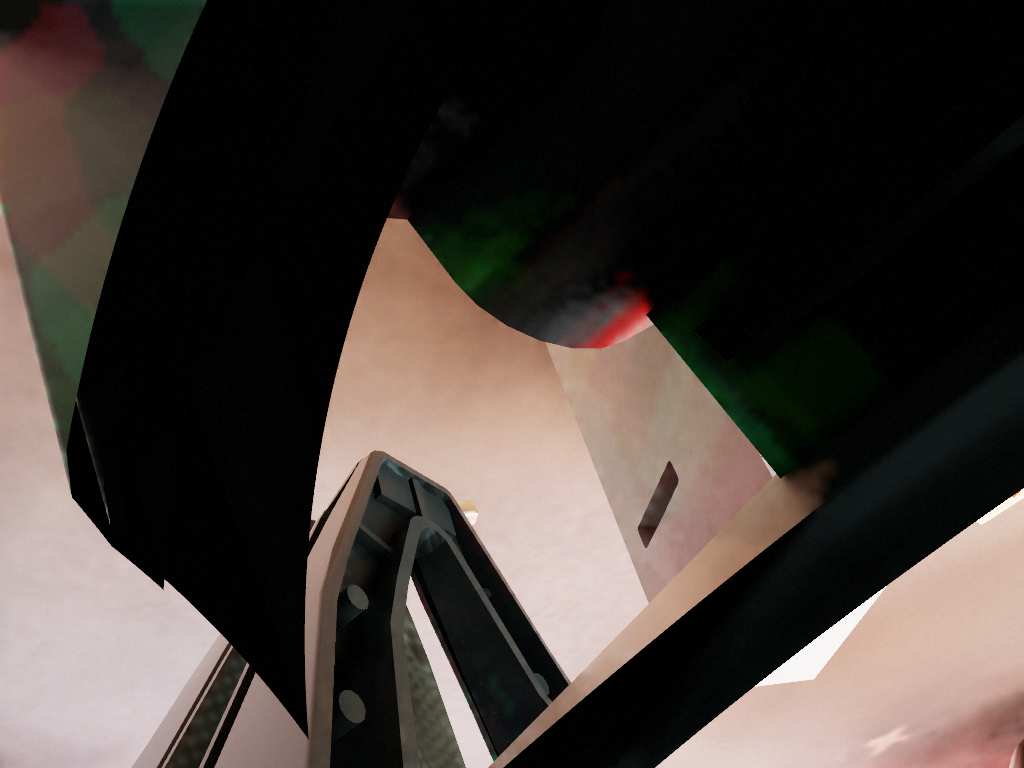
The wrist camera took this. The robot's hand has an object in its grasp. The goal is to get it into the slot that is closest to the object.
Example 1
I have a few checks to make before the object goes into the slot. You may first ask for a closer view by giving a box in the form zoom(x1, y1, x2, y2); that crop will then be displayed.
zoom(380, 340, 730, 690)
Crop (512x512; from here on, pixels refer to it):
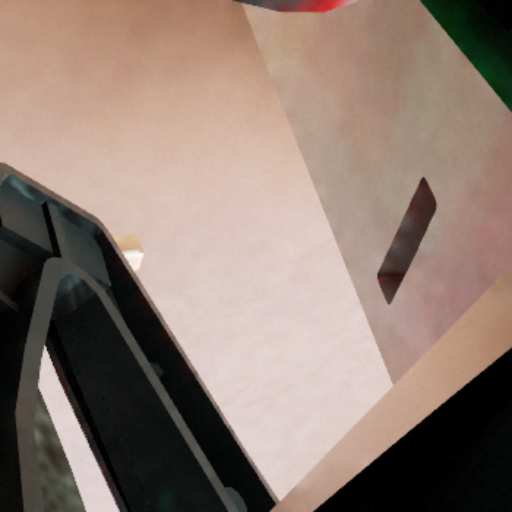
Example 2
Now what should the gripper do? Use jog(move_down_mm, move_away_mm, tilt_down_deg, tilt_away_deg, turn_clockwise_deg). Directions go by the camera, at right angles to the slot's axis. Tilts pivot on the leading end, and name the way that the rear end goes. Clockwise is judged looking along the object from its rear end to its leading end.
jog(0.5, 0.7, -4, 3, -3)
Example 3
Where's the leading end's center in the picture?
[139, 251]
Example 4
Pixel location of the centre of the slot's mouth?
[406, 243]
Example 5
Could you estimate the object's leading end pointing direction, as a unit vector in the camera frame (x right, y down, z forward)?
[0.93, -0.06, 0.37]
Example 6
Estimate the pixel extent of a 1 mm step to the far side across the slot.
4.6
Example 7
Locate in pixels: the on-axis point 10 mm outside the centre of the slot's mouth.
[312, 248]
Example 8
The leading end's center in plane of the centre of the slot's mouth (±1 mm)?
No
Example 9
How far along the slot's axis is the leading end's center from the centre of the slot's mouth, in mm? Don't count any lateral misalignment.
27.5 mm
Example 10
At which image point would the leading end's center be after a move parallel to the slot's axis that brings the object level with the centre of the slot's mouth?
[408, 237]
